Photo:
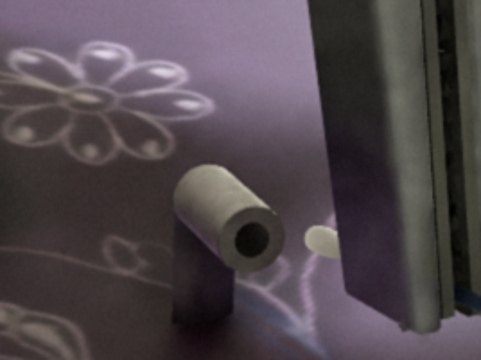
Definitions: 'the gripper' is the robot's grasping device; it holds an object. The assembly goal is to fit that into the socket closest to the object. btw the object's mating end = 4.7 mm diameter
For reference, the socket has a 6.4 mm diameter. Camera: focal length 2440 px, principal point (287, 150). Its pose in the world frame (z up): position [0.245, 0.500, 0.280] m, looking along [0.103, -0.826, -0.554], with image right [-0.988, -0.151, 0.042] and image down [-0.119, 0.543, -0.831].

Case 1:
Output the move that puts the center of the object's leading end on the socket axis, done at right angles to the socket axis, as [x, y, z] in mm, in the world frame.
[3.4, 3.6, -5.2]

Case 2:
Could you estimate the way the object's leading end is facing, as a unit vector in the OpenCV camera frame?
[-0.40, -0.13, 0.91]

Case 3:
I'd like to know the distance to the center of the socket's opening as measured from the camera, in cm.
42.0 cm

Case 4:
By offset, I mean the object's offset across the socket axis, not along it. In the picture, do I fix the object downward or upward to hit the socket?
Fix it downward in the picture.

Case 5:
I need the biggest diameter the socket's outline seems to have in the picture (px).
37 px

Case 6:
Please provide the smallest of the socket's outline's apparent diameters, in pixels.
32 px

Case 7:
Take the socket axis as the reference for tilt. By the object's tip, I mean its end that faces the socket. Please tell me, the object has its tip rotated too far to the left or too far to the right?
Too far to the left.

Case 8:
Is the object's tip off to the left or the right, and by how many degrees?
The left, 3°

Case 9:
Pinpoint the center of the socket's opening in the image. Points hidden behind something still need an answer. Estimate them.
(252, 240)

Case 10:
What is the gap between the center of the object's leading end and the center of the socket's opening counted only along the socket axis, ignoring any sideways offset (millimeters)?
16.6 mm

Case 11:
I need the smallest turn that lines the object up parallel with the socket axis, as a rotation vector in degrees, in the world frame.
[-8, -3, -4]

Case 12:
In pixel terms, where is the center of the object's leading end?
(310, 235)

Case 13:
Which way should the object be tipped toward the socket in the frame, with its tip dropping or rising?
rising

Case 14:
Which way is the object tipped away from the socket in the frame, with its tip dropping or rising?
dropping

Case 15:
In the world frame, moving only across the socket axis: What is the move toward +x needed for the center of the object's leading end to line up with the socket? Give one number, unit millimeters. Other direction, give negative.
3.4

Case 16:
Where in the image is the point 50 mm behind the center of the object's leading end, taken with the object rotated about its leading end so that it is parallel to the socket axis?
(431, 341)

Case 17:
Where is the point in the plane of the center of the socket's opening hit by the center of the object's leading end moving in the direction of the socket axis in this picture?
(276, 205)
